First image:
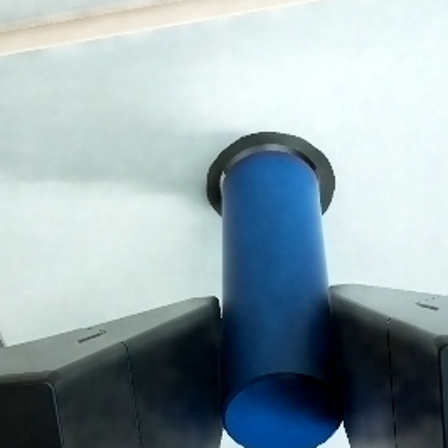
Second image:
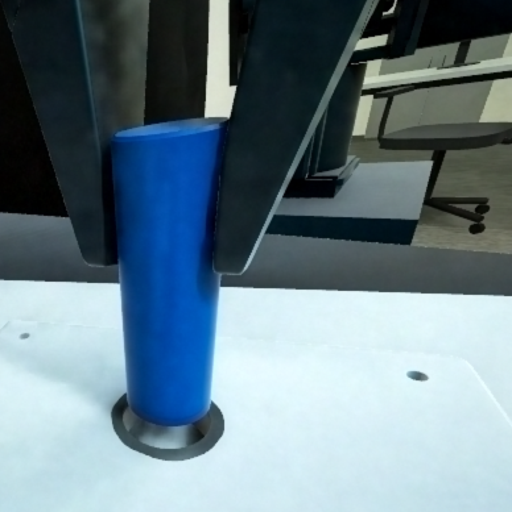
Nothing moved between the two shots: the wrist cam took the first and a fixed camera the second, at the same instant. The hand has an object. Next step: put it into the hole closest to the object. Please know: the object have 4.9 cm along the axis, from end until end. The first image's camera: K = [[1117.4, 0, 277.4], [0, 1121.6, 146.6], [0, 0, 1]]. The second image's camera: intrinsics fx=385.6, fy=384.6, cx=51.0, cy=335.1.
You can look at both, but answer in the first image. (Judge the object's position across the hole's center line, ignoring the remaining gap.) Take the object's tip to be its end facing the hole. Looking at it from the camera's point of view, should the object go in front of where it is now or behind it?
behind

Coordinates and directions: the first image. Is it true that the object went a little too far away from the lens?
No
